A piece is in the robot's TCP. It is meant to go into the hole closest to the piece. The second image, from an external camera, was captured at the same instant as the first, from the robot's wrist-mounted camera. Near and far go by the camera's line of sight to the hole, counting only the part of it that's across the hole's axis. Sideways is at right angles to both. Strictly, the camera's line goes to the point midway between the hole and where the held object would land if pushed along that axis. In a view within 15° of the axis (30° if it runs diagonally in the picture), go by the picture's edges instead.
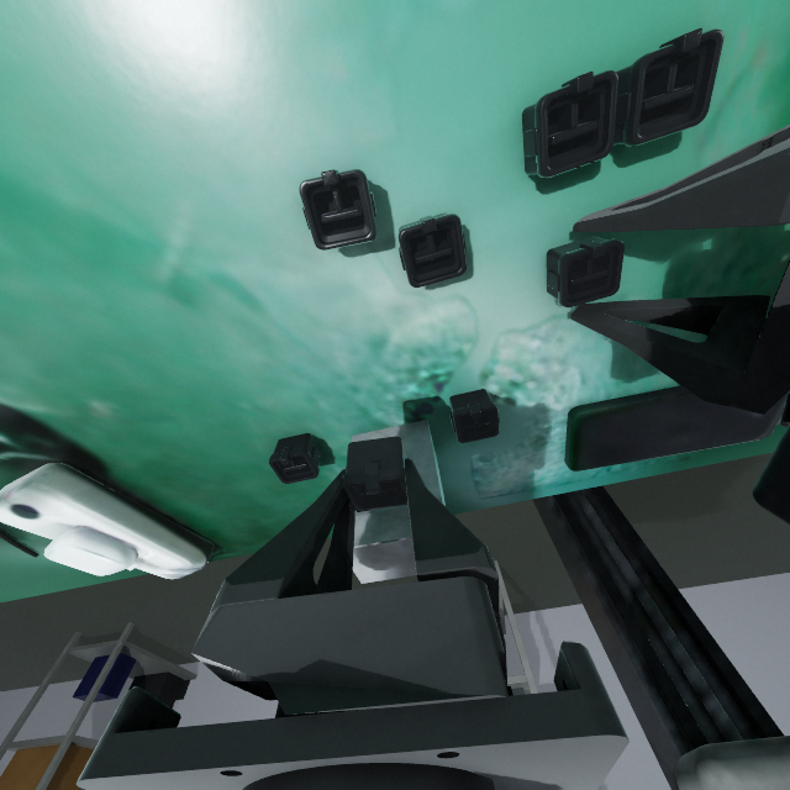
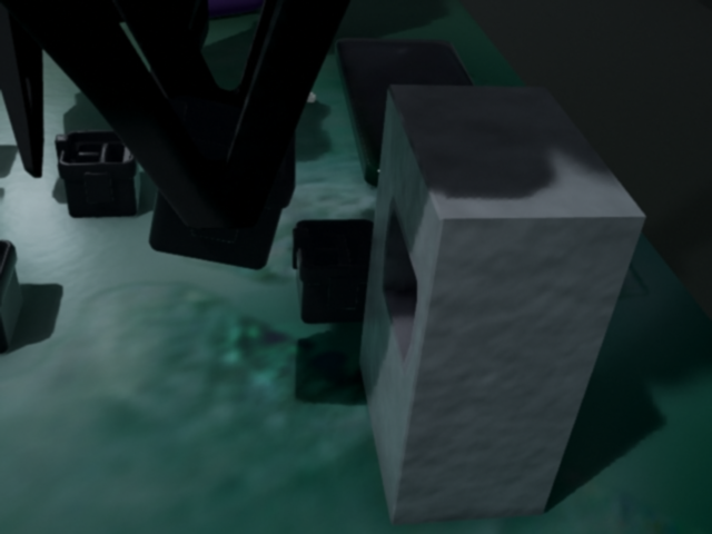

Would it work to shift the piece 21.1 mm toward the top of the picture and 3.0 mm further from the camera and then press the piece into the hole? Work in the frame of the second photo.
Not yet. That move goes the wrong way. Tilt the piece's rear end 12.0° toward the bottom of the picture and 4.2° further from the camera, pivoting on its leading end. Twist it 2.3° anticlockwise, as seen from its rear end. Shift the piece 21.1 mm toward the bottom of the picture and 3.0 mm further from the camera. Then slide it straight in.

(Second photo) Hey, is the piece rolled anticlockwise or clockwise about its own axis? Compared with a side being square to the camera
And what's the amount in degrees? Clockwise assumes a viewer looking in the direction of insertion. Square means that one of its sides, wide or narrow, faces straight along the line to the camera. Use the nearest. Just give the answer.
clockwise, 32.6°
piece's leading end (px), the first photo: (384, 486)
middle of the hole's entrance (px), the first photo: (380, 491)
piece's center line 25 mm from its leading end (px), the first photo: (374, 463)
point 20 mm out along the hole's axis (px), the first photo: (371, 470)
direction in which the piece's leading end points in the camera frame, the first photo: [0.17, 0.66, 0.73]
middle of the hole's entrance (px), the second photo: (399, 284)
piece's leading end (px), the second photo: (285, 194)
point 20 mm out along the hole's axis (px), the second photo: (314, 286)
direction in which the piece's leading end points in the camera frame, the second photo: [0.96, 0.19, 0.22]
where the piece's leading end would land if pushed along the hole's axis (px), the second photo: (400, 194)
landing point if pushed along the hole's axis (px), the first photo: (396, 515)
